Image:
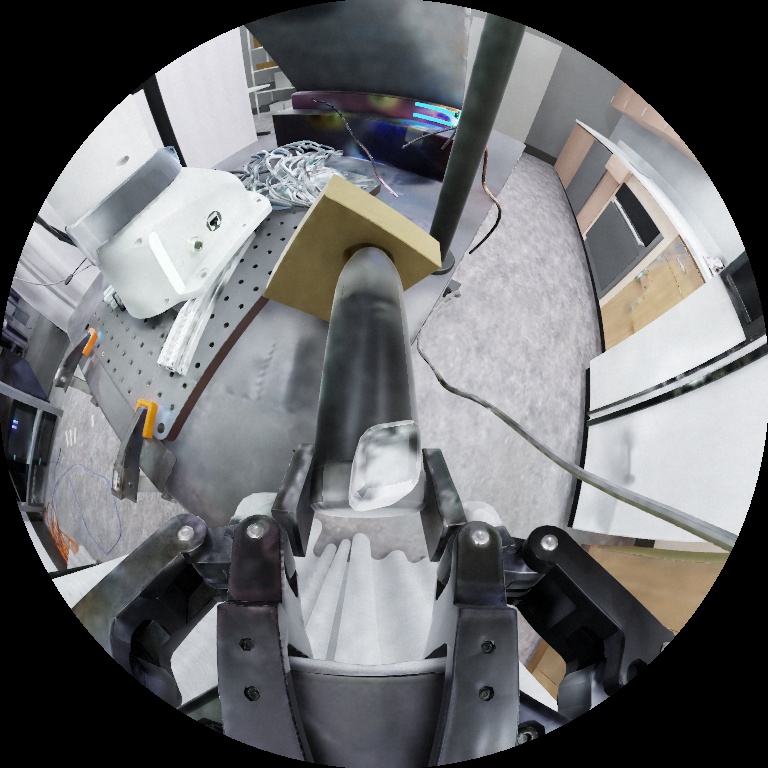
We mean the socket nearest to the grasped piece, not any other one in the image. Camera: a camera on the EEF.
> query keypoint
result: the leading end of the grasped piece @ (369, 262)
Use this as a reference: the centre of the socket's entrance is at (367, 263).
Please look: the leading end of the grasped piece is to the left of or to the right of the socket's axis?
right
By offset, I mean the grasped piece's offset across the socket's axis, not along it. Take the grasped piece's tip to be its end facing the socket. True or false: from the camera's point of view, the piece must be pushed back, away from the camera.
True
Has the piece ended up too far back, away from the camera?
No
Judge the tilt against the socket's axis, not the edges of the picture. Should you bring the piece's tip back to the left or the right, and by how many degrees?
The right, 3.3°
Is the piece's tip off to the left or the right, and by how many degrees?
The left, 3.3°
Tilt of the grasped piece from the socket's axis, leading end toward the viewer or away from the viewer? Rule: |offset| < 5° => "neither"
away
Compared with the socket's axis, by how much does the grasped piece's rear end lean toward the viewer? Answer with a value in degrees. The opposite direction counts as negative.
14.7
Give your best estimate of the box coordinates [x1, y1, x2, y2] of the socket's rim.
[340, 242, 394, 280]
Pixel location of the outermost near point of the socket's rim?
(370, 243)
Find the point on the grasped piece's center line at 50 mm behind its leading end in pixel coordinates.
(369, 309)
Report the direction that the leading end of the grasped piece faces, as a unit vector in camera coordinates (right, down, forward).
[-0.03, -0.83, 0.55]
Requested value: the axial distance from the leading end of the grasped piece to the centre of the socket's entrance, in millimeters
3.1 mm
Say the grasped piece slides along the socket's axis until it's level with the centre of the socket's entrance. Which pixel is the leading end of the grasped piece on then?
(370, 259)
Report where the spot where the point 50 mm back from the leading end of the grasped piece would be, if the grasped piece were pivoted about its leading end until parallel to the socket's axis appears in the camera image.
(361, 323)
